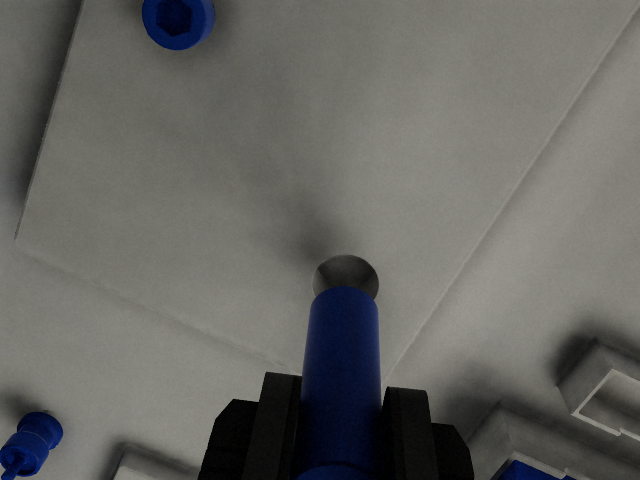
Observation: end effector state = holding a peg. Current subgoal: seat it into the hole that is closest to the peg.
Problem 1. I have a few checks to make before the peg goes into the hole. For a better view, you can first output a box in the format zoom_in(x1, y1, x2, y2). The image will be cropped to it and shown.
zoom_in(230, 160, 550, 480)
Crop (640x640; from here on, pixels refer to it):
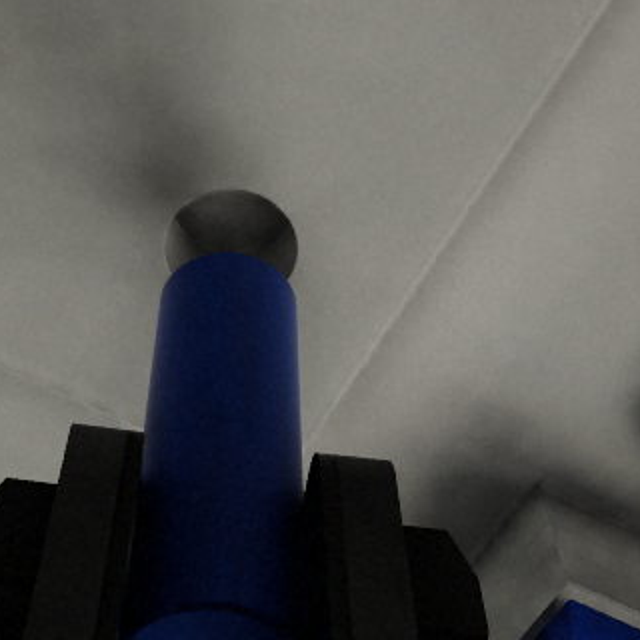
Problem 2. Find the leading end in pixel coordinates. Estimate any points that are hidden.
[228, 306]
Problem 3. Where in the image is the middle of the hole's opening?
[230, 249]
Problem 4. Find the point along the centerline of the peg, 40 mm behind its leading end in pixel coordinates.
[215, 583]
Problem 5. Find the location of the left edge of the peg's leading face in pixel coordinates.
[159, 301]
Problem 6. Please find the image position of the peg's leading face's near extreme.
[232, 249]
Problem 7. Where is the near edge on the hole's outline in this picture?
[234, 189]
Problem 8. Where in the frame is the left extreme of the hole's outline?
[164, 244]
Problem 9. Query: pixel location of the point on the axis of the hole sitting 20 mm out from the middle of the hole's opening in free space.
[224, 334]
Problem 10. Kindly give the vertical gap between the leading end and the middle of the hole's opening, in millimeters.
13.5 mm
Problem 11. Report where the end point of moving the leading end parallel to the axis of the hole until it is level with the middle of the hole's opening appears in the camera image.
[231, 250]
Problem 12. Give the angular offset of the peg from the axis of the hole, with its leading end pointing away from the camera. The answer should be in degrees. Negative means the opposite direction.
-6
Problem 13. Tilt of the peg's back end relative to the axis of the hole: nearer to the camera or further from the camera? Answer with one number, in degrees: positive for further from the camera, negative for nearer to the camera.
6
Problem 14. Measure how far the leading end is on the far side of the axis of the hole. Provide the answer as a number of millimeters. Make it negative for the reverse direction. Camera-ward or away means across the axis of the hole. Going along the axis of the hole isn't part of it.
0.2
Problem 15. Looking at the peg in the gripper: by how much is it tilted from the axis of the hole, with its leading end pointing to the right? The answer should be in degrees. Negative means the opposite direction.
-1
